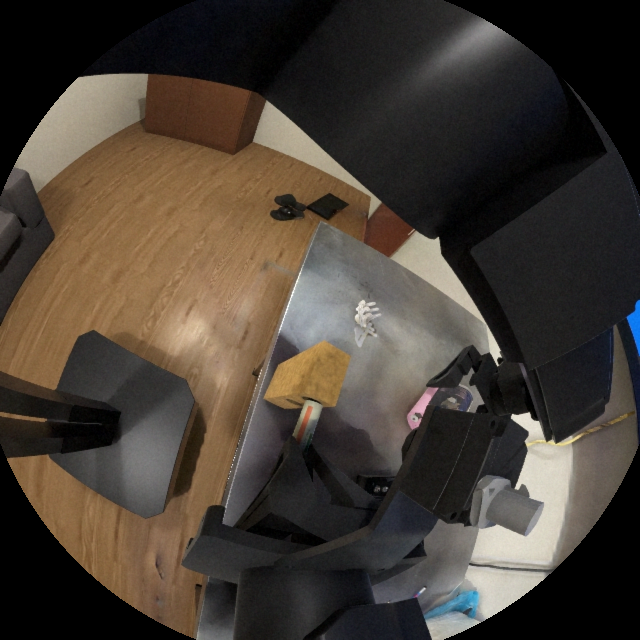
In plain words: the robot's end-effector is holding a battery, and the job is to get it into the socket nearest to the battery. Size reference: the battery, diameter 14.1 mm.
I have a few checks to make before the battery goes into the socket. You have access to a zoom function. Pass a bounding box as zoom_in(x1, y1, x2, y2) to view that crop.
zoom_in(250, 390, 350, 490)
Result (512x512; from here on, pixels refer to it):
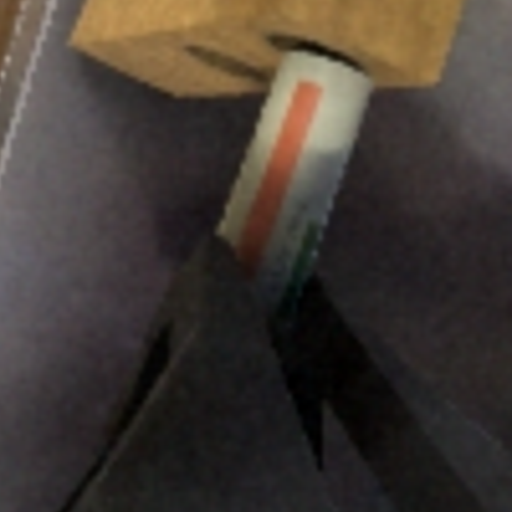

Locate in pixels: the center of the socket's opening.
x=314, y=54

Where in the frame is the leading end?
x=329, y=65

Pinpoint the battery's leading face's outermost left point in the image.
x=285, y=50

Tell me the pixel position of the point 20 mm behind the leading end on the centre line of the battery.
x=286, y=187

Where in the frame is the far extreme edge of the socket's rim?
x=311, y=64

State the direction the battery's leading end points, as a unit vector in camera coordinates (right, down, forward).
[0.31, -0.78, 0.54]

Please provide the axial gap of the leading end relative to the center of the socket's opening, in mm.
1

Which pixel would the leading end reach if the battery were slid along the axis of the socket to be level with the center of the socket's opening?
x=331, y=61

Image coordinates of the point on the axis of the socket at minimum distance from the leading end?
x=312, y=59

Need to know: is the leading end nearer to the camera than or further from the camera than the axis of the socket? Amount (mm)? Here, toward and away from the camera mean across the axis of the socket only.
Unclear from this view: somewhere between 13 mm nearer and 3 mm further. A closer look or another angle would help.

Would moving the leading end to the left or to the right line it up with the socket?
Left
